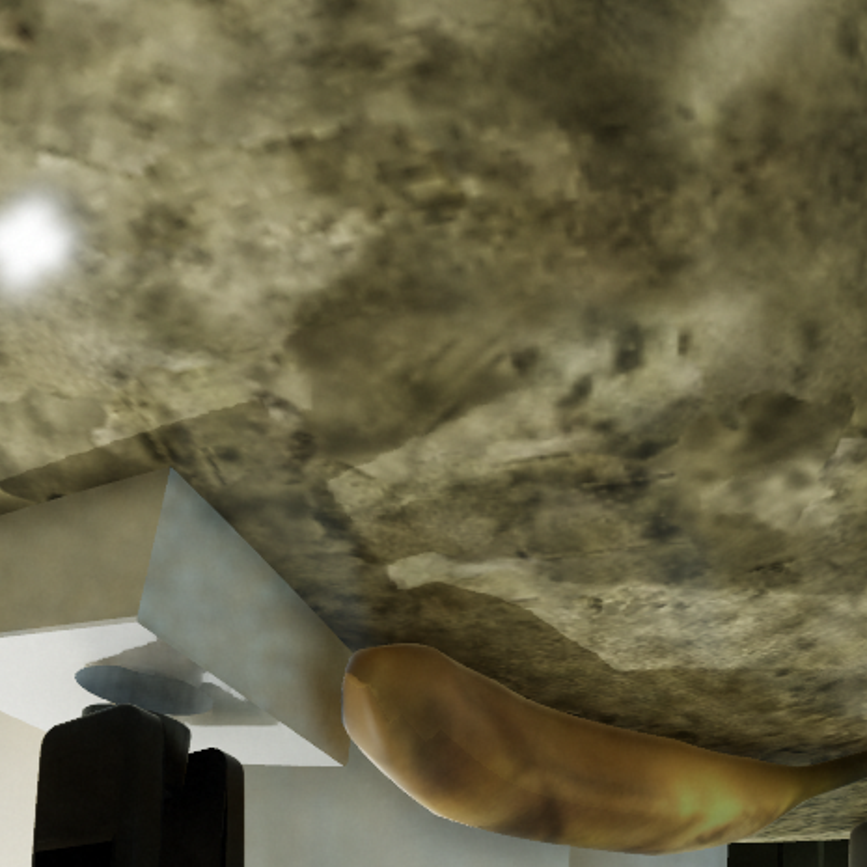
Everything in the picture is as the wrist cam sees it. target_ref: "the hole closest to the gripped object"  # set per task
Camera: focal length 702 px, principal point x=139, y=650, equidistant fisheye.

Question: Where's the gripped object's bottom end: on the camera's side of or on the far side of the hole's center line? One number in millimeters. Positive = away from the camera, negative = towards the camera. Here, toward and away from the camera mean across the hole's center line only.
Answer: +7.6
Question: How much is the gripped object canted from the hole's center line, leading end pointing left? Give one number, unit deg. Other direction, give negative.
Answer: 0
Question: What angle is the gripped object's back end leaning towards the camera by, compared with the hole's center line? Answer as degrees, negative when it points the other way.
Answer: 0
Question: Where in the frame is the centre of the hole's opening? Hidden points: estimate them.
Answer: x=143, y=692
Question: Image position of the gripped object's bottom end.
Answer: x=137, y=721
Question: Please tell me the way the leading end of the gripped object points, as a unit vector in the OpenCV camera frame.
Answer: [0.20, -0.92, 0.34]
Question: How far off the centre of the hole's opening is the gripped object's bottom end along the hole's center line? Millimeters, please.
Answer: 3.3 mm
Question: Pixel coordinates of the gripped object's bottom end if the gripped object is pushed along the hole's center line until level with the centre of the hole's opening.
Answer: x=141, y=704
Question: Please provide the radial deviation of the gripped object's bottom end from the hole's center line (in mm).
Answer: 7.6
